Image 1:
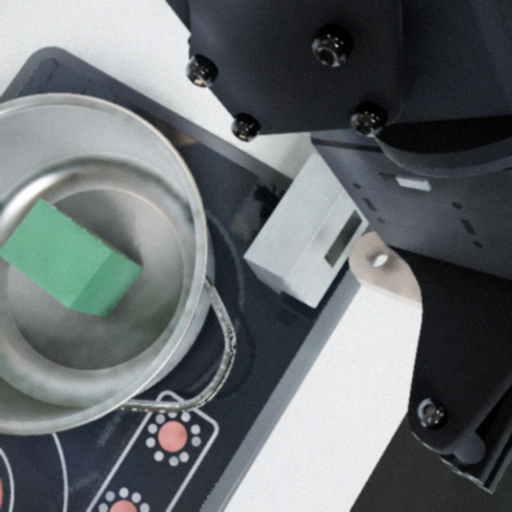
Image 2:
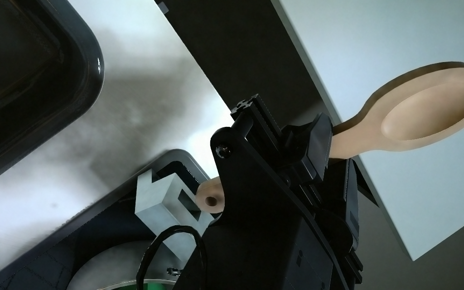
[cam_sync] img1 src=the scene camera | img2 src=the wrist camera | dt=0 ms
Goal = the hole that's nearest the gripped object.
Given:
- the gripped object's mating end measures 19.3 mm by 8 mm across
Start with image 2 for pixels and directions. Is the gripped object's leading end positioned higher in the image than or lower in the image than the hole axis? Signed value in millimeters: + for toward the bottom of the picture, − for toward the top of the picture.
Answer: 1
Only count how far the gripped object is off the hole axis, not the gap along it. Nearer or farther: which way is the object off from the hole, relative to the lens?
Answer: Farther
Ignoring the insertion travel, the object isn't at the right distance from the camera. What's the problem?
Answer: It's too far from the camera.
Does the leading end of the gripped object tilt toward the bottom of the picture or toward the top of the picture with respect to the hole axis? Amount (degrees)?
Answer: 0.9° down
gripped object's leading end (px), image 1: (355, 250)
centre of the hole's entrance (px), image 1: (343, 238)
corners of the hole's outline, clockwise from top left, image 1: (355, 208), (362, 221), (332, 268), (323, 257)
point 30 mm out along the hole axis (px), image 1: (419, 272)
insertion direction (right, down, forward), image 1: [-0.72, -0.38, 0.58]
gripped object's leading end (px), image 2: (199, 202)
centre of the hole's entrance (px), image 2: (190, 205)
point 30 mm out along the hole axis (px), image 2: (231, 188)
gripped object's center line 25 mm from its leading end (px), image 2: (233, 187)
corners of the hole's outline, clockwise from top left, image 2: (182, 188), (201, 211), (198, 221), (177, 198)
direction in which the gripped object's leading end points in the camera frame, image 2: [-0.83, 0.40, 0.39]
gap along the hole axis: 6 mm
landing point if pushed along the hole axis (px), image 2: (192, 205)
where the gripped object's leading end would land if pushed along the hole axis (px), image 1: (342, 244)
